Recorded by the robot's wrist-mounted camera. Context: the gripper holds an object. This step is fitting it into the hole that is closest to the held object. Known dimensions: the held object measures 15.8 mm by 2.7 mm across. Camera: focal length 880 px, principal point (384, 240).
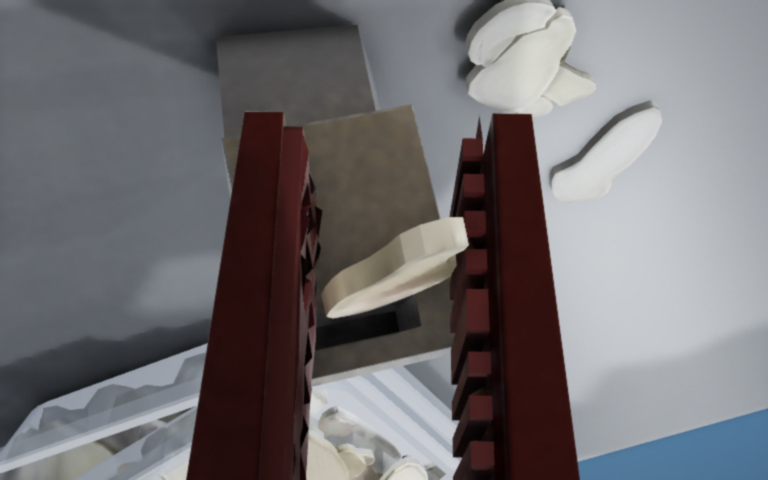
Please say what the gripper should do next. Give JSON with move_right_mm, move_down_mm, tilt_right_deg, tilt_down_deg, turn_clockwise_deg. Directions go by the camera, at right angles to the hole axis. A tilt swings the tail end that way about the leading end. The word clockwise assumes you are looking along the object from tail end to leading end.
{"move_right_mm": 0.3, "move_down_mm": 0.3, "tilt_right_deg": 0, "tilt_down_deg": 0, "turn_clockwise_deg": 6}
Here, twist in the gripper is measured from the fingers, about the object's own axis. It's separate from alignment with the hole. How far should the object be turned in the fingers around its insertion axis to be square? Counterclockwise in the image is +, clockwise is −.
-20°
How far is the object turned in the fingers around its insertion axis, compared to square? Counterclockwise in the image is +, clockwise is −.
20°
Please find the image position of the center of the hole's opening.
(360, 322)
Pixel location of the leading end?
(380, 296)
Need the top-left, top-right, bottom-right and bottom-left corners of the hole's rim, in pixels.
(297, 317), (414, 292), (423, 326), (305, 353)
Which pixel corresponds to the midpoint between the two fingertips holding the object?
(387, 170)
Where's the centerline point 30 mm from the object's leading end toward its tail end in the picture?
(419, 247)
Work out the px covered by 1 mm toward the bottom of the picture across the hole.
6.5
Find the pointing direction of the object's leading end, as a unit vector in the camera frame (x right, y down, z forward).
[-0.12, 0.21, 0.97]
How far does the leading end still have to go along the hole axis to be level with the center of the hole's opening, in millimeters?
Unclear from nearly end-on: about 13 to 28 mm. A side view would help.
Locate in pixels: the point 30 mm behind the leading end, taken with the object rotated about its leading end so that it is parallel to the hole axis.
(422, 249)
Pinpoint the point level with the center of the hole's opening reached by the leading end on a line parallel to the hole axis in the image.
(359, 320)
